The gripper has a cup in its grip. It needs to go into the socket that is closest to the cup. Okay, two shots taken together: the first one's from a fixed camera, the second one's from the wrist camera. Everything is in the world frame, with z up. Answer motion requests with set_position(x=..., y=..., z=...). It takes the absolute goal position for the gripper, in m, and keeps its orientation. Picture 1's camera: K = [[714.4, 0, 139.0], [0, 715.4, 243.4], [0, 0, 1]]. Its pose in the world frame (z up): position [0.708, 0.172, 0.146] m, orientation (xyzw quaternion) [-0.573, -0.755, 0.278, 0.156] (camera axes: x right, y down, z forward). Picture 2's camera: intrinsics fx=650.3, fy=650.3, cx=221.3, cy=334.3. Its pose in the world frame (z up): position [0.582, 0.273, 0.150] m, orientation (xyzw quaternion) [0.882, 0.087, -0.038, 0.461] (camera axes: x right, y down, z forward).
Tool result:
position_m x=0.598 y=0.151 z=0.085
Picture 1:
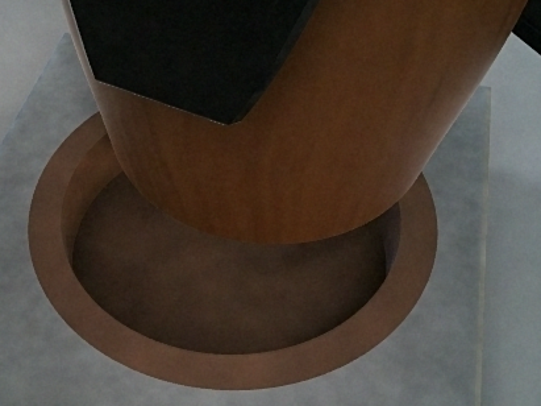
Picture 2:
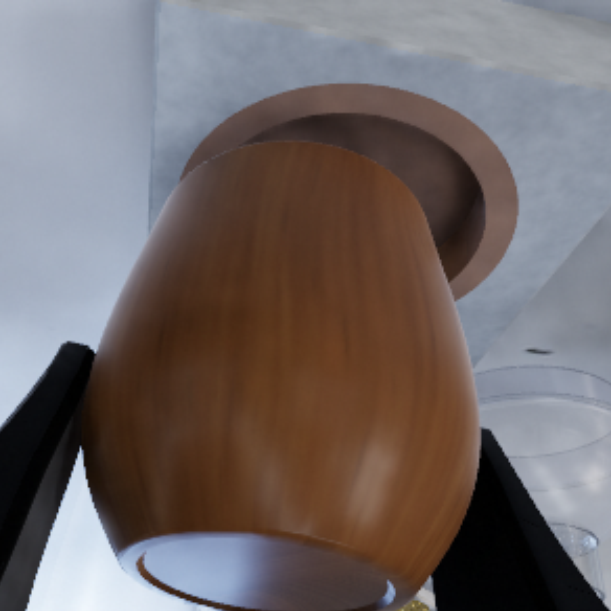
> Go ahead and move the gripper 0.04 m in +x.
set_position(x=0.638, y=0.151, z=0.085)

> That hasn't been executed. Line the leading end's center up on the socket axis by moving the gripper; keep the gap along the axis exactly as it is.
set_position(x=0.611, y=0.146, z=0.085)
